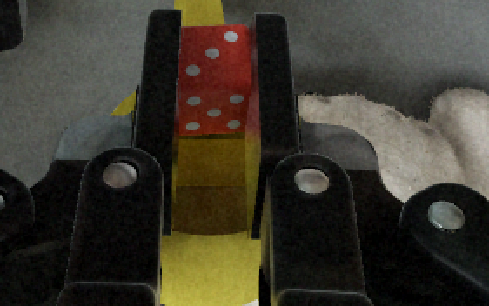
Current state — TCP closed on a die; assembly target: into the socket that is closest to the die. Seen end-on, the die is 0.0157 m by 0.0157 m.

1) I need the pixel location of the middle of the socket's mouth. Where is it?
(207, 145)
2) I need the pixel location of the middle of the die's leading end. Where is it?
(209, 104)
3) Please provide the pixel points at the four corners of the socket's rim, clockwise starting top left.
(156, 109), (252, 108), (262, 185), (156, 186)
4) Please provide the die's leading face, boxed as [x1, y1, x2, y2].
[167, 71, 252, 139]
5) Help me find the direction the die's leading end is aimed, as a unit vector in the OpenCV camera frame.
[-0.05, 0.72, 0.69]
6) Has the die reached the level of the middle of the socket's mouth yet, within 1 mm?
no
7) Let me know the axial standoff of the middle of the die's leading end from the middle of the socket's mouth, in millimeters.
9.4 mm
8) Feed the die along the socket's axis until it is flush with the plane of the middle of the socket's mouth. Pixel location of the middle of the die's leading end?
(207, 136)
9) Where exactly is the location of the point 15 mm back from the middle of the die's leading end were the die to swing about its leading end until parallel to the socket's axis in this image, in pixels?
(212, 47)
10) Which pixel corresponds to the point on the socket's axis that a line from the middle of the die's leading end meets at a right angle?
(209, 112)
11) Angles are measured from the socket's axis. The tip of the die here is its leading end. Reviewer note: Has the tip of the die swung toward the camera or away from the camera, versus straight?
The tip has swung 8° away from the camera.
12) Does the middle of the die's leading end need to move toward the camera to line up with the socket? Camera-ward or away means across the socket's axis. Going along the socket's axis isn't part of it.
yes
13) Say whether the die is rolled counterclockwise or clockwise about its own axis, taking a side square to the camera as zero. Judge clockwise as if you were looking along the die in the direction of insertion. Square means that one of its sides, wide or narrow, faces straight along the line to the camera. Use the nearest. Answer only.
counterclockwise
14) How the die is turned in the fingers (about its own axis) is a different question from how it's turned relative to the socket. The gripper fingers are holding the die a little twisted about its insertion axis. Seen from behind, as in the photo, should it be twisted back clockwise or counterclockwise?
Clockwise
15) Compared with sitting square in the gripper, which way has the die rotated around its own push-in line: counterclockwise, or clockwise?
It has rotated counterclockwise, by 6 degrees.
